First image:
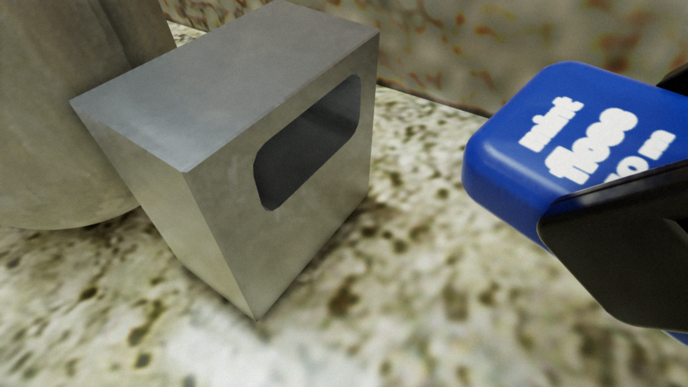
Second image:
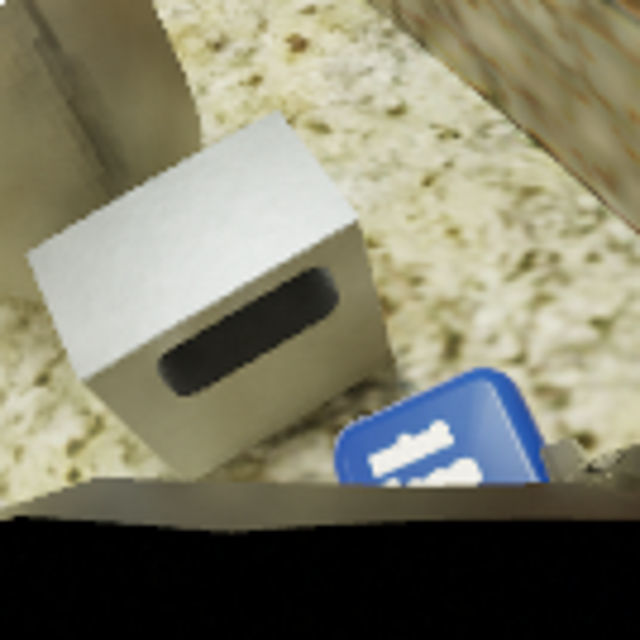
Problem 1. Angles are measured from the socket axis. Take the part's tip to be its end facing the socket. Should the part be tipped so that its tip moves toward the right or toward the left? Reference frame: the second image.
Its tip should move toward the left.

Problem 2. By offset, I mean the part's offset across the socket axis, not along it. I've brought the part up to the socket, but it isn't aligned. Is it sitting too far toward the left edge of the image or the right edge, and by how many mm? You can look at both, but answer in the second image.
The right edge, 20 mm

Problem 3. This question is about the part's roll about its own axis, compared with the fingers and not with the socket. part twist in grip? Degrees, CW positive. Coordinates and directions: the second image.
-2°

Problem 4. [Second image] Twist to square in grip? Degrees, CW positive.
+2°

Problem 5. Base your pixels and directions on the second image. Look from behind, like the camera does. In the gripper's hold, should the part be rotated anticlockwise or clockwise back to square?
It should be rotated clockwise by 2 degrees.

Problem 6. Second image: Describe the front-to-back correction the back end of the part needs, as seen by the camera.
Leaning away from the camera

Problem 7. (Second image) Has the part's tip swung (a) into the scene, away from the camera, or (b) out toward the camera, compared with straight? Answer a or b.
a

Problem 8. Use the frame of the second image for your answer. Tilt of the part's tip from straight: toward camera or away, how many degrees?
Away, 3°

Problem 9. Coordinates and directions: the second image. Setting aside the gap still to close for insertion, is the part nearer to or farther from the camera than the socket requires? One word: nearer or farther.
nearer

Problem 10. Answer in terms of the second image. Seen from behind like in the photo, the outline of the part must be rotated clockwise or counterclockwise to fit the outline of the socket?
clockwise
